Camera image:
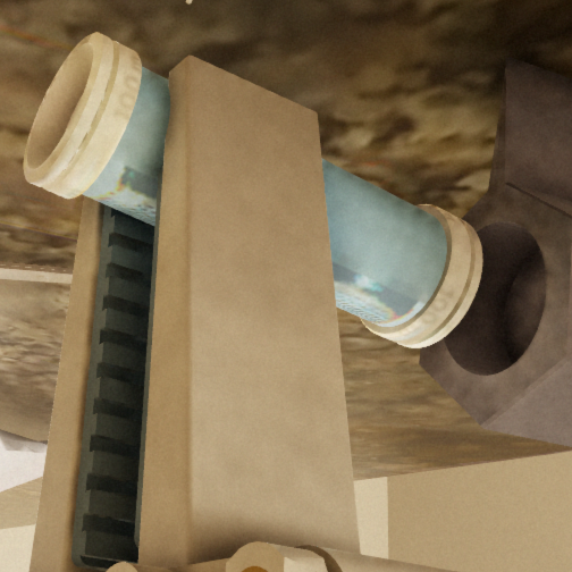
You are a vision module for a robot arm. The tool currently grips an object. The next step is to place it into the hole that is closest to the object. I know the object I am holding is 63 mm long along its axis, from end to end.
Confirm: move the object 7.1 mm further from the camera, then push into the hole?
Not yet. That move goes the wrong way. Tilt the object's rear end 9 degrees toward the bottom of the picture and 4 degrees further from the camera, pivoting on its leading end. Shift the object 7.1 mm nearer to the camera. Then slide it straight in.
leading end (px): (431, 283)
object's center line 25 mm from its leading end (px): (293, 217)
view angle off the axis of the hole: 53 degrees
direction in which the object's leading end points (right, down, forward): [0.84, 0.39, 0.37]
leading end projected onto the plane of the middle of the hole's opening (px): (458, 290)
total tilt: 10 degrees
